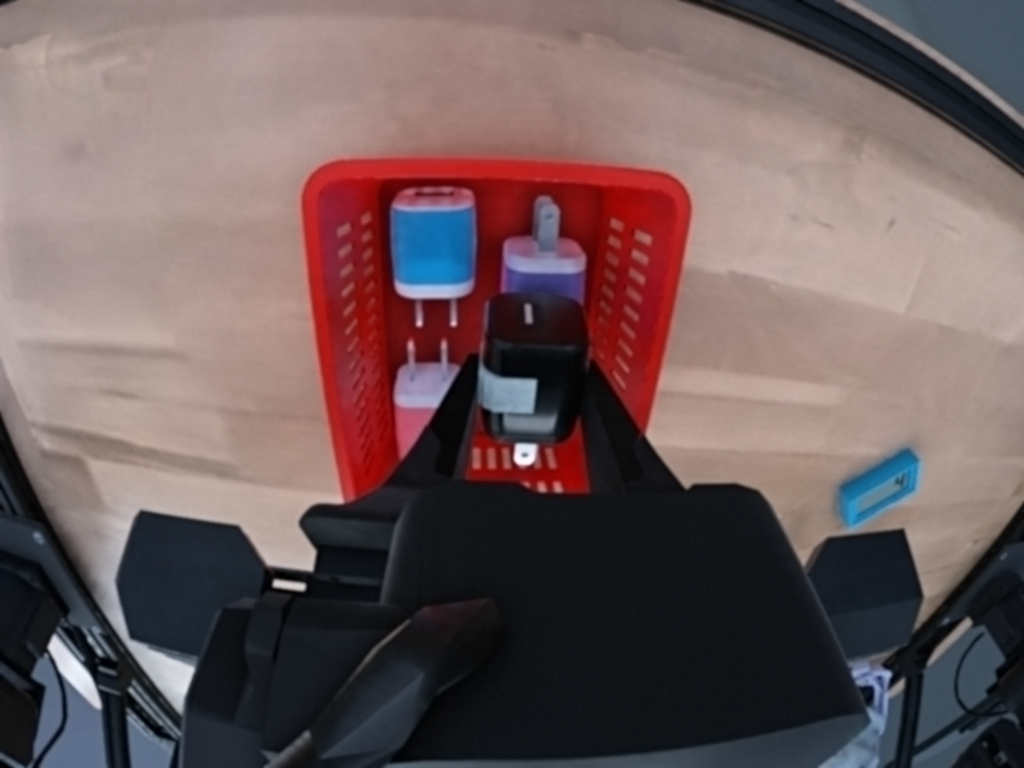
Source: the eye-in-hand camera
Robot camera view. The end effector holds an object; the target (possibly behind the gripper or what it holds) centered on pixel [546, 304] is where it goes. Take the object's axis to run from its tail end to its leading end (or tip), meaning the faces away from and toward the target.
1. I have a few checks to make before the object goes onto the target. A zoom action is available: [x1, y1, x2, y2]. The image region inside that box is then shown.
[440, 210, 650, 420]
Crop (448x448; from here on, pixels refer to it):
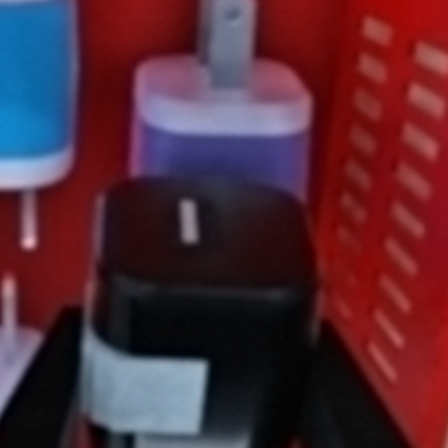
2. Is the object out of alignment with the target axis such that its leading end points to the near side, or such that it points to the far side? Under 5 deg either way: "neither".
neither
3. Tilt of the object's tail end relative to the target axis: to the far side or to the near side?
far side
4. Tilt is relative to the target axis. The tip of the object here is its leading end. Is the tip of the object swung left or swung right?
It's swung right.
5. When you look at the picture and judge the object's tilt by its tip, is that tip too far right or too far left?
The tip is too far right.
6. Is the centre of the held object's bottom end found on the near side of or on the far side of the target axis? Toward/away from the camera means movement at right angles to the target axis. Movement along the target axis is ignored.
far side
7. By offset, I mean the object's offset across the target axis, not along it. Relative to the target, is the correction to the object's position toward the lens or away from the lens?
Toward the lens
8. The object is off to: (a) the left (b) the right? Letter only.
a
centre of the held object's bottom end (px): [192, 277]
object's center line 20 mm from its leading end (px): [197, 352]
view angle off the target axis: 25 deg
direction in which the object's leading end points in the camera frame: [-0.01, -0.61, 0.79]
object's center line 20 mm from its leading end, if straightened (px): [206, 342]
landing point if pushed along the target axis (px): [187, 258]
